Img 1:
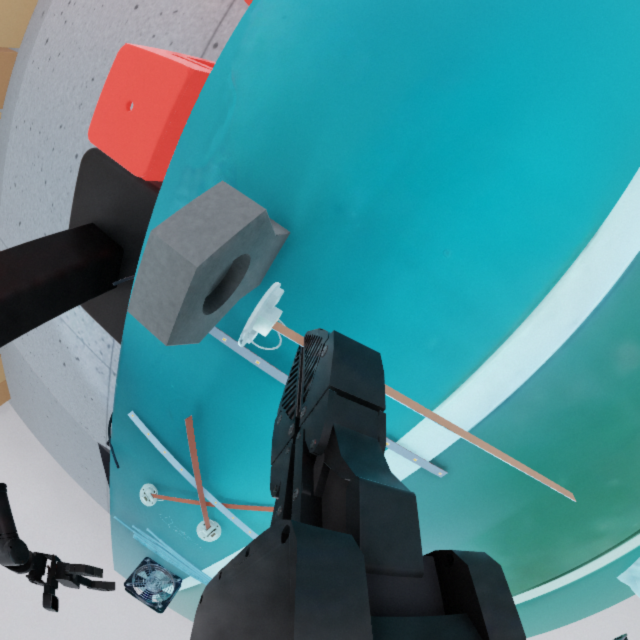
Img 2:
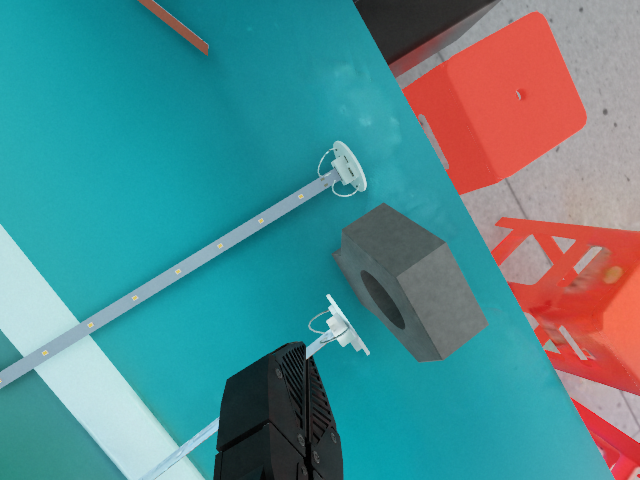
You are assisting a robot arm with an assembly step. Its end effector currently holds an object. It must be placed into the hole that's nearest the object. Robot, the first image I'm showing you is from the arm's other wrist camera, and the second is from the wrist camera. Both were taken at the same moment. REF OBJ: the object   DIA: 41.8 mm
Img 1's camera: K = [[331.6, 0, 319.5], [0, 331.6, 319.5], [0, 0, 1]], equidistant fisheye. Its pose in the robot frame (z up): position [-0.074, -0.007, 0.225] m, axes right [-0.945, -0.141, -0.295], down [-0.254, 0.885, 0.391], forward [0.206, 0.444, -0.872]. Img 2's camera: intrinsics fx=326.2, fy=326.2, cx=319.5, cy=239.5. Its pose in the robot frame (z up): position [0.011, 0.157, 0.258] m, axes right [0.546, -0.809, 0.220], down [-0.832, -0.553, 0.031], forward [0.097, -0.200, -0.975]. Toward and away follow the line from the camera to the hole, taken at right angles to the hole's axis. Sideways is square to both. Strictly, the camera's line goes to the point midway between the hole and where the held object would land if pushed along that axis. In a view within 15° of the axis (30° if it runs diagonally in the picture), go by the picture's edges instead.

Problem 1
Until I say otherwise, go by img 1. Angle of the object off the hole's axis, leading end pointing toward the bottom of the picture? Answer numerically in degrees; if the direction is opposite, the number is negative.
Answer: 5

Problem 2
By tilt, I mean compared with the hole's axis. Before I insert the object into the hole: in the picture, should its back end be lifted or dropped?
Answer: Dropped

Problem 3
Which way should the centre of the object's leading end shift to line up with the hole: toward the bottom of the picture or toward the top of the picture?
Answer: up

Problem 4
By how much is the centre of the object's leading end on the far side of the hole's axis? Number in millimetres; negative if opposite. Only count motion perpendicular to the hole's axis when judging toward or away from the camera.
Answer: -2

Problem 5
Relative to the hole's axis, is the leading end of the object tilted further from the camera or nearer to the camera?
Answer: nearer

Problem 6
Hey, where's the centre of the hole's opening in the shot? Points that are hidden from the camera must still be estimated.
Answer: [227, 284]

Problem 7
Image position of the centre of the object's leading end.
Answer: [257, 313]

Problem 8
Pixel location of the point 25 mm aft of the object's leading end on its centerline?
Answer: [295, 336]

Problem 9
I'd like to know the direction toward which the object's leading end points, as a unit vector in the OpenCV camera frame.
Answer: [-0.85, -0.52, -0.04]

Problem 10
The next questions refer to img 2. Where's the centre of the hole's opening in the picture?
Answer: [381, 299]

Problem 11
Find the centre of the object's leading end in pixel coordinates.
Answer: [349, 322]

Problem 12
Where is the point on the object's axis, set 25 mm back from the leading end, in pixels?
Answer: [314, 347]

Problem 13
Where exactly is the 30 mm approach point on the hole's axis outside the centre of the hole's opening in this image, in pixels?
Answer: [342, 327]

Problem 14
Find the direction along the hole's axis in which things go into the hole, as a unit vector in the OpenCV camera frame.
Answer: [0.83, -0.53, 0.17]

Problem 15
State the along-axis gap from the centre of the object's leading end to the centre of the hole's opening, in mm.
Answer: 25

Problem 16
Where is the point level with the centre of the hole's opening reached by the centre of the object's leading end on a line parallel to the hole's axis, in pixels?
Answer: [382, 298]

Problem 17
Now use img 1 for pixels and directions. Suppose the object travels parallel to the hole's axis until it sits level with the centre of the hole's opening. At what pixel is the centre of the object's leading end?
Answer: [224, 287]

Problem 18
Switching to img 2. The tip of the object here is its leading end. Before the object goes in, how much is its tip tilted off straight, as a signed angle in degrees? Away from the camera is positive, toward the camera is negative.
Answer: -6°

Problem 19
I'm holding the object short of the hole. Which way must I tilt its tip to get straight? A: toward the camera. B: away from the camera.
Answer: B
